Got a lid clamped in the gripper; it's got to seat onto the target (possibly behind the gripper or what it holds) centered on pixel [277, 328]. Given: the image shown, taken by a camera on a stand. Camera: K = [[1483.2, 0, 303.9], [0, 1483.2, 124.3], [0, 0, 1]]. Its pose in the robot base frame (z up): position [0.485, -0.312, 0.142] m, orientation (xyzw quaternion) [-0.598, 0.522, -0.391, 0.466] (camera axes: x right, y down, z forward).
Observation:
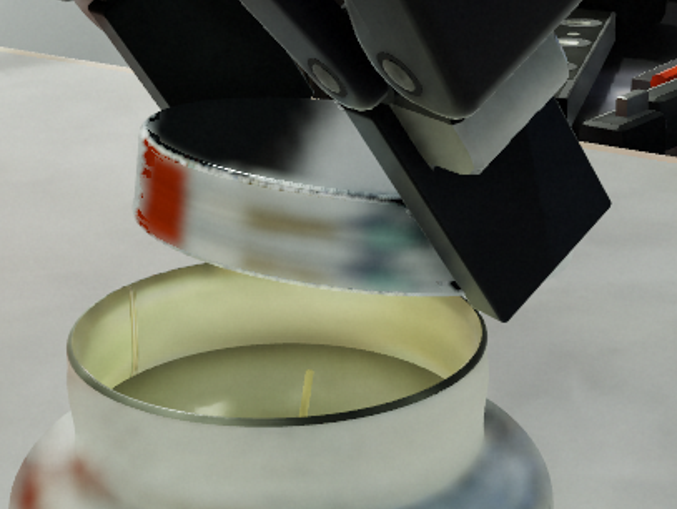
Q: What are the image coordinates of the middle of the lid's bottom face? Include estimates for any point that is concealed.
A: (351, 226)
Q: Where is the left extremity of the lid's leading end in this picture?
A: (132, 206)
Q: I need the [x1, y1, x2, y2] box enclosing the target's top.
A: [66, 256, 486, 423]
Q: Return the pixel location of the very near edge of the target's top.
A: (272, 424)
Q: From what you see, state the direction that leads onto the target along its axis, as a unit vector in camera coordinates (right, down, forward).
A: [0.02, 0.97, 0.26]
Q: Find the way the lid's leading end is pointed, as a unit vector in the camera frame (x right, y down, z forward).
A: [-0.10, 0.98, 0.20]
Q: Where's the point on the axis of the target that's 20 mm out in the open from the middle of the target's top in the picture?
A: (273, 193)
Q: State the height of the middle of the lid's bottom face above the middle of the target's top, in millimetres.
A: 11.3
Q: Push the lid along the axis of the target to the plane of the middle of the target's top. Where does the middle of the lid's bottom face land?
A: (352, 299)
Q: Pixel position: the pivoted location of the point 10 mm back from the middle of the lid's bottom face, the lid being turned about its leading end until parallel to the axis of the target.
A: (350, 160)
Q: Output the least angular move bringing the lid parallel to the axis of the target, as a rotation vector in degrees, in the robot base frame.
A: [-6, -4, 0]
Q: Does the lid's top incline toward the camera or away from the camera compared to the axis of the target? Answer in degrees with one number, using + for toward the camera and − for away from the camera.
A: -4
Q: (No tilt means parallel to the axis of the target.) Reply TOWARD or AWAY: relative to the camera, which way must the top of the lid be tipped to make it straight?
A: TOWARD
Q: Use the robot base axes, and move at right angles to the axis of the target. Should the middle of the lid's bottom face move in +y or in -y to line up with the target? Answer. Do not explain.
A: +y
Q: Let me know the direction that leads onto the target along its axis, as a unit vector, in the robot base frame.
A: [0.00, 0.00, -1.00]
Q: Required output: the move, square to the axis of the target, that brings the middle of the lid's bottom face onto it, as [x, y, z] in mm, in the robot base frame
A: [-12.0, 9.2, 0.0]
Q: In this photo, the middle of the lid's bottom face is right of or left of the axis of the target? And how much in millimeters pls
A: 10.9 mm right
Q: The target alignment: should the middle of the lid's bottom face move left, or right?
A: Left
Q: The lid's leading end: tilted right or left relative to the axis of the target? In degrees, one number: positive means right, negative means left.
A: -7
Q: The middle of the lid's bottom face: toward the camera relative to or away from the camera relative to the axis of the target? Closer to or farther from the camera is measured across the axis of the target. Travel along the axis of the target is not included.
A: Away
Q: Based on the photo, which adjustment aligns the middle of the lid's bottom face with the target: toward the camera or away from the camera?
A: Toward
